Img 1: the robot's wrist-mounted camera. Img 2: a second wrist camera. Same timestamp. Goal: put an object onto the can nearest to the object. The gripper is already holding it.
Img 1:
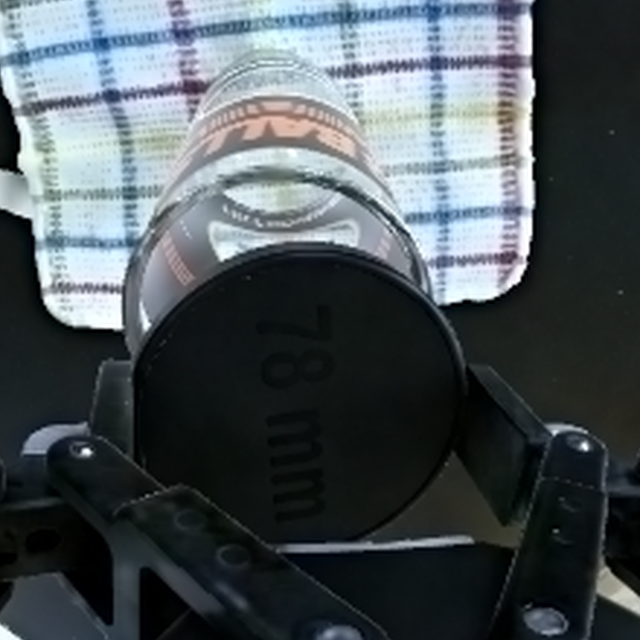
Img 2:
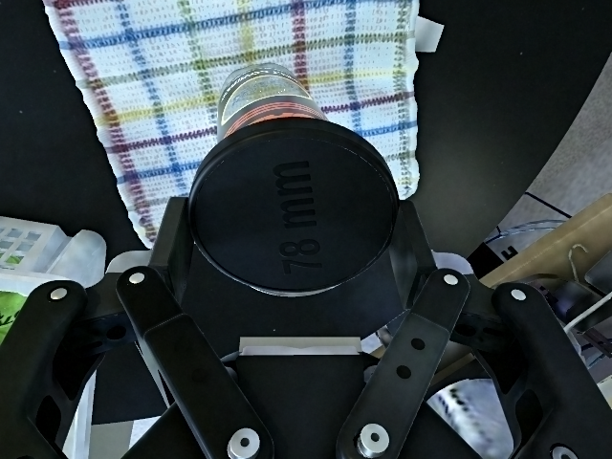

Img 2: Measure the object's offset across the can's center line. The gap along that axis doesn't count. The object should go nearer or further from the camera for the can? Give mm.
Further, 17.1 mm.
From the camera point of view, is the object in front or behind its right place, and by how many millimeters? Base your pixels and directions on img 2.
In front, 17.1 mm
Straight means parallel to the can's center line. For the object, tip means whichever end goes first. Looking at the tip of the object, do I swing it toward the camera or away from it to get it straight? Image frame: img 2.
Away
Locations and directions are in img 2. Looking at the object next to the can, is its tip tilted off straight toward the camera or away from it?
Its tip is tilted off toward the camera.
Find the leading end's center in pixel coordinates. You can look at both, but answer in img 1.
(296, 404)
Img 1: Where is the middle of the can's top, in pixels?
(277, 321)
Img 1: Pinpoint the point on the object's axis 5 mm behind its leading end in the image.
(300, 414)
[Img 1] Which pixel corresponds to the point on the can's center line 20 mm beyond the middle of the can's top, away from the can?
(277, 368)
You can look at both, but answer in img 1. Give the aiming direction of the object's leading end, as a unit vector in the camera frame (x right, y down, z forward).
[-0.01, -0.26, 0.96]
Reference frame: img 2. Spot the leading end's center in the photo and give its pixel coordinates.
(294, 210)
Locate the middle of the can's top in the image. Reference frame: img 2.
(303, 230)
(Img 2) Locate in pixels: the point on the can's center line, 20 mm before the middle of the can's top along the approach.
(312, 256)
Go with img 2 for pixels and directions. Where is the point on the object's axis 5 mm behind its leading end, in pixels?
(294, 218)
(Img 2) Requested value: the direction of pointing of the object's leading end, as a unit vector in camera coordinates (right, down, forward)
[-0.04, -0.66, 0.75]
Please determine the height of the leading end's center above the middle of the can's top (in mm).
10.7 mm
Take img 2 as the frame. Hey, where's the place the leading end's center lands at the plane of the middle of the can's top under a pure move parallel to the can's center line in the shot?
(290, 197)
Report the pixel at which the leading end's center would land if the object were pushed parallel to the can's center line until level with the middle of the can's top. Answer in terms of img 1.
(295, 379)
